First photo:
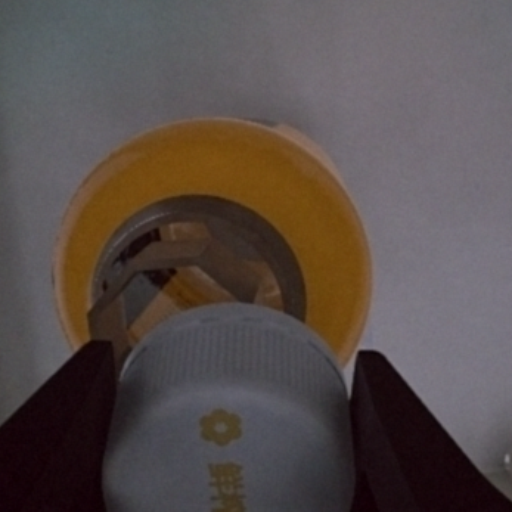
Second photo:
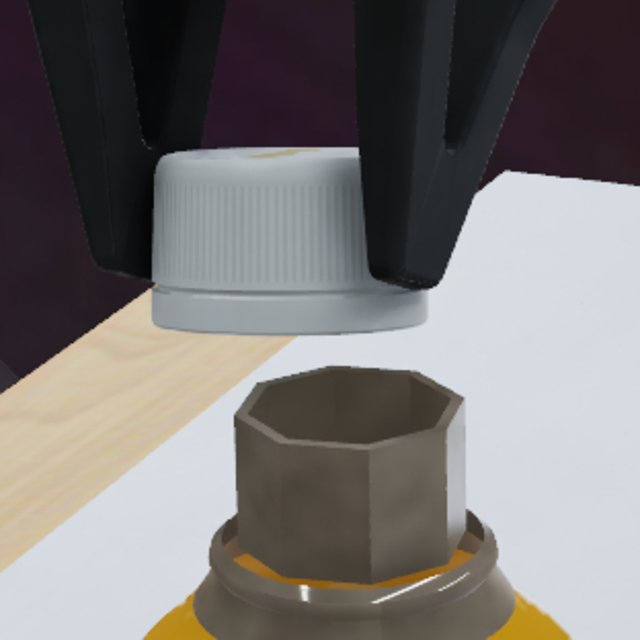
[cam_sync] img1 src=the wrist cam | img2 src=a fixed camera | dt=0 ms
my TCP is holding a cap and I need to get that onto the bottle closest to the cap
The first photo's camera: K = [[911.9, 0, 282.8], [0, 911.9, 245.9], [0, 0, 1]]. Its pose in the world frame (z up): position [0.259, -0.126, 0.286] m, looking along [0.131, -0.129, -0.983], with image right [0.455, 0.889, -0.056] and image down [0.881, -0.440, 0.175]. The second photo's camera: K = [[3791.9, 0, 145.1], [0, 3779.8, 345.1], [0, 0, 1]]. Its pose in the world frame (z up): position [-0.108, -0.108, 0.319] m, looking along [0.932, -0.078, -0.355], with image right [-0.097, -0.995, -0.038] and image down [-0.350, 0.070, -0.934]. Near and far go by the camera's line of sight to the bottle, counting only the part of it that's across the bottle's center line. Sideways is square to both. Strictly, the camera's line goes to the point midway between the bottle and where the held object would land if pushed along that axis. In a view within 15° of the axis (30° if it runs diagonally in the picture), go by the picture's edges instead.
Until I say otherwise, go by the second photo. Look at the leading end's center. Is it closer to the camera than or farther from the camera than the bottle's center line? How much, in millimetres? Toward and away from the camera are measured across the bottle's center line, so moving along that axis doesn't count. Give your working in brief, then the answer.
The second photo: leading end at (289, 323), bottle at (349, 406)
The first photo: leading end at (233, 402), bottle at (173, 341)
Let g be the gap along the axis, d the offset away from the second photo's camera, and s the offset to the right in the second photo
s ≈ -6.5 mm
In the second photo it looks 9.5 mm out along the axis: 0.93 g + 0.37 d = 9.5
In the first photo it looks 11.3 mm across the axis (right is positive): 0.78 d - 0.62 s = 11.3
Solving: g = 6.5 mm, d = 9.3 mm
Answer: farther, 9.3 mm
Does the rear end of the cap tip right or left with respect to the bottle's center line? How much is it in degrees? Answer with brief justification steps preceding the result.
Leading end at (289, 323)
10 mm back along its center line: (289, 235)
If it were straight, that would be at (287, 239)
The difference has a component of 1.4 px right
At about 8.91 px/mm, that's 1.4 / 8.91 = 0.2 mm
Its rear end leans asin(0.2 / 10) = 1° that way, so its leading end points left
Answer: right, 1°
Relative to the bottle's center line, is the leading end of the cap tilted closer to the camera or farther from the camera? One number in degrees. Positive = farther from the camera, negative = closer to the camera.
-15
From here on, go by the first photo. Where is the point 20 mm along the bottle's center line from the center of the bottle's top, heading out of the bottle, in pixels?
(144, 387)
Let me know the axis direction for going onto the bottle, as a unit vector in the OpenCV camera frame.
[0.06, -0.17, 0.98]
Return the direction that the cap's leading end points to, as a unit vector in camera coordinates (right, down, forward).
[-0.02, -0.42, 0.91]
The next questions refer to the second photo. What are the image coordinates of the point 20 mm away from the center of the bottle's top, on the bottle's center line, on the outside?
(346, 236)
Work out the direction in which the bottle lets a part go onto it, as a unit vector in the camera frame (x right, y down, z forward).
[0.04, 0.93, 0.35]
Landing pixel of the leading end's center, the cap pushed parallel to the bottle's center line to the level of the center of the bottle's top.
(291, 377)
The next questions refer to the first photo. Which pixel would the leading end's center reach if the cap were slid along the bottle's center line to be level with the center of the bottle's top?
(238, 386)
